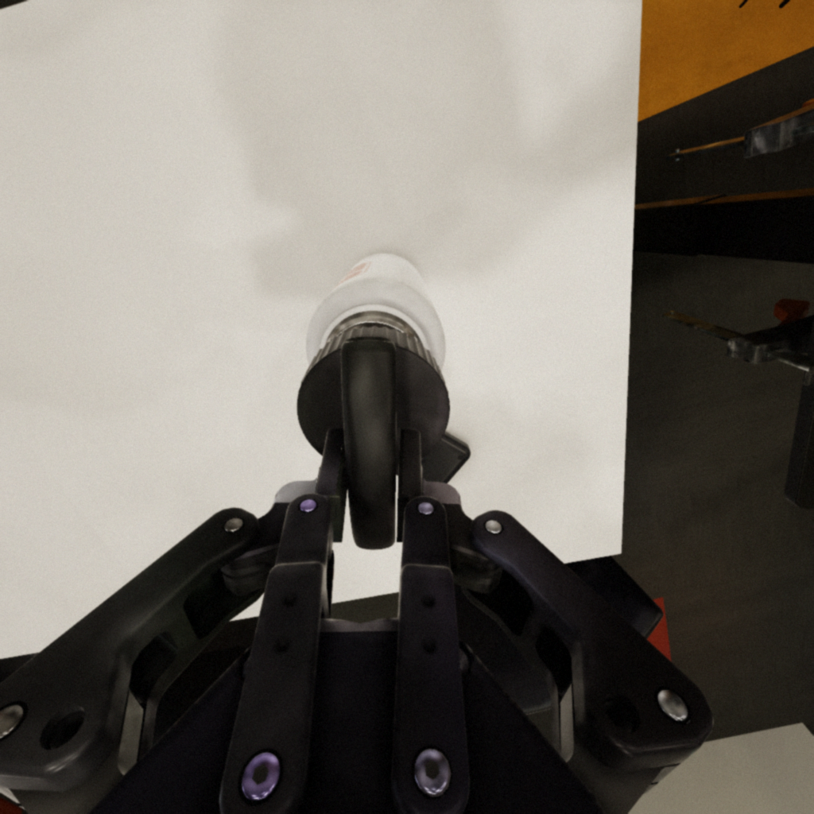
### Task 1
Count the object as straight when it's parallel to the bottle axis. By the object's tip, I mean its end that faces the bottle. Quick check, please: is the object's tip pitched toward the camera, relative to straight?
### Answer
Yes

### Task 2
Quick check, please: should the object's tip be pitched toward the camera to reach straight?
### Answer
No

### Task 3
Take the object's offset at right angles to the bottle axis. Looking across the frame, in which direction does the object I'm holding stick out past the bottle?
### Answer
To the right.

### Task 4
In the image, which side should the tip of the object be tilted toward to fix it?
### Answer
Right

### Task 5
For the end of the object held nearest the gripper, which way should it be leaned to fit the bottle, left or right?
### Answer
left
